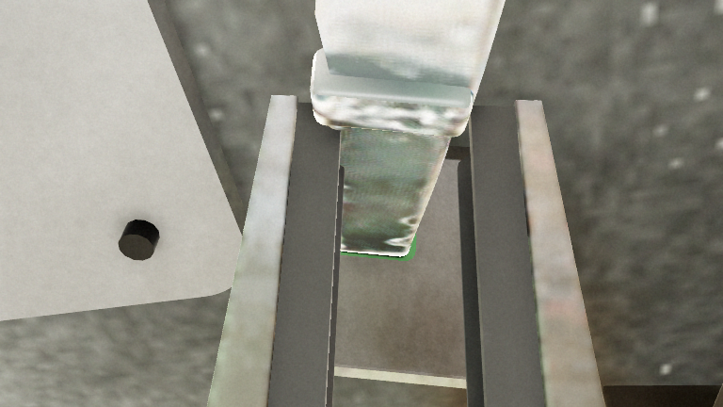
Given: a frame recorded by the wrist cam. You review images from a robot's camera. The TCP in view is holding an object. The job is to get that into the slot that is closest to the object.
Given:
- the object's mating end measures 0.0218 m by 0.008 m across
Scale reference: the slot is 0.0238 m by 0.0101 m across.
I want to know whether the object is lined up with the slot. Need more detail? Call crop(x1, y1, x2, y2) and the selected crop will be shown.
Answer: crop(260, 160, 480, 380)
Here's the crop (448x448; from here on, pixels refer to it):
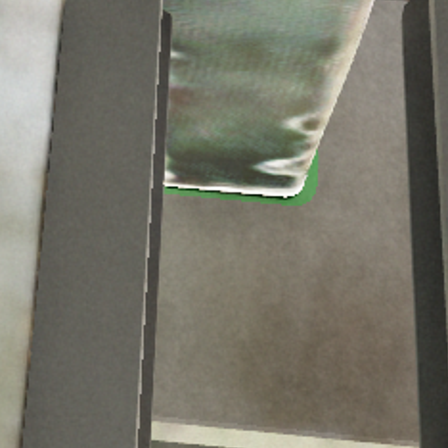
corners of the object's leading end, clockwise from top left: (156, 135), (303, 148), (300, 200), (151, 187)

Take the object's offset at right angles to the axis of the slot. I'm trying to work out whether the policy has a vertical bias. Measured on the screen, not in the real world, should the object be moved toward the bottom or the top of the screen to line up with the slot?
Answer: Top
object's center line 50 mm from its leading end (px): (242, 55)
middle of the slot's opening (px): (230, 163)

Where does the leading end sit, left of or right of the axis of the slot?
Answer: left

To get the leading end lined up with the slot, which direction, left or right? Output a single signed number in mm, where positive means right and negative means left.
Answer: 0.9
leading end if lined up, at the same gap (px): (234, 119)
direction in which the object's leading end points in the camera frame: [-0.02, 0.29, 0.96]
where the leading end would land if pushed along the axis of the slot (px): (224, 206)
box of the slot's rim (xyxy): [155, 127, 305, 199]
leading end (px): (227, 167)
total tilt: 1°
